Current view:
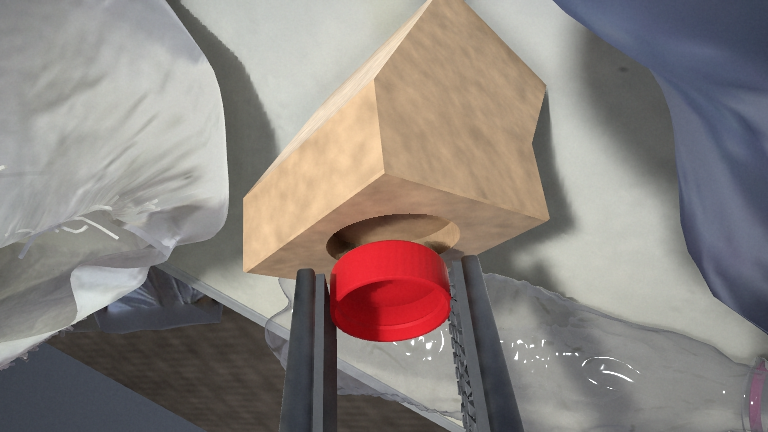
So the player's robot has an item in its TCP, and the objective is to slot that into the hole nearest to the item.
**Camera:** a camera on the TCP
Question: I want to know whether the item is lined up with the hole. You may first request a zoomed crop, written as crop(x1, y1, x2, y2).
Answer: crop(260, 130, 550, 420)
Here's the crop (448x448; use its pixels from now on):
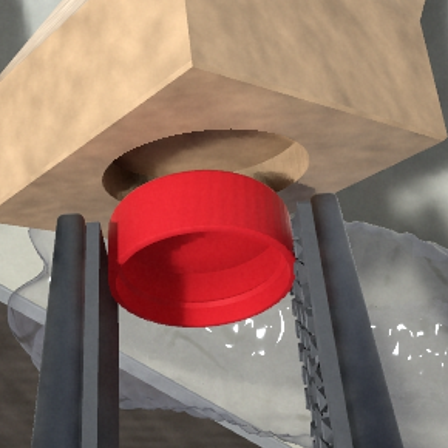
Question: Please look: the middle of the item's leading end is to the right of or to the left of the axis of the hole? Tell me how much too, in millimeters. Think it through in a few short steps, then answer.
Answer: Leading end at x=198, y=222, hole at x=206, y=174
Gap along the axis ≈ 8.8 mm
Pushed straight in, it lands at x=193, y=174
Its miss has a component of 12.7 px to the left
Scale that way ≈ 5.81 px/mm
Offset = 12.7 / 5.81 = 2.2 mm
Answer: 2.2 mm left
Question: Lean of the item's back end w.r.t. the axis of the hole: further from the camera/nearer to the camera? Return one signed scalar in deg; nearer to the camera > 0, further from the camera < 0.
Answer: 16
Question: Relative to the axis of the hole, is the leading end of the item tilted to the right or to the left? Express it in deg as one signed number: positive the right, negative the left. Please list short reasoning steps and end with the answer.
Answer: Leading end at x=198, y=222
10 mm back along its center line: x=202, y=273
If it were straight, that would be at x=205, y=280
The difference has a component of 1.4 px to the left
At about 6.17 px/mm, that's 1.4 / 6.17 = 0.2 mm
Its back end leans asin(0.2 / 10) = 1° that way, so its leading end points to the right
Answer: 1
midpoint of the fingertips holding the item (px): x=201, y=251
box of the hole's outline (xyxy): [102, 128, 309, 211]
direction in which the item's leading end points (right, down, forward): [-0.06, -0.75, 0.66]
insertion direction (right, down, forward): [-0.10, -0.90, 0.42]
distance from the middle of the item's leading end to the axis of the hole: 2.3 mm
